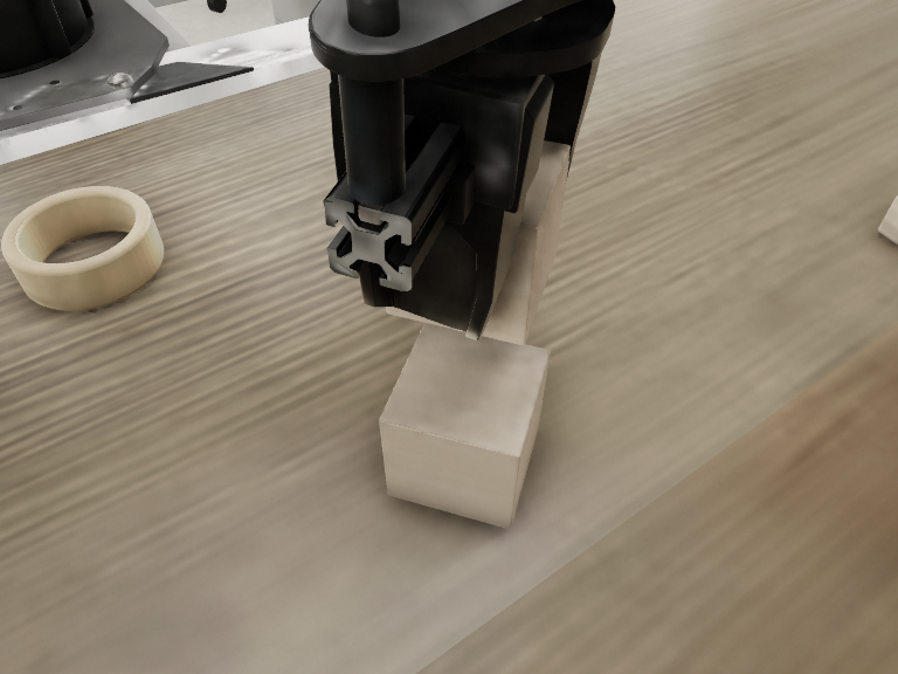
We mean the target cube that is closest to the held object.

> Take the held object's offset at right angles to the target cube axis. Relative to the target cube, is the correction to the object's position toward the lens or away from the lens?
Toward the lens
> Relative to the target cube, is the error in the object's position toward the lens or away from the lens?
Away from the lens
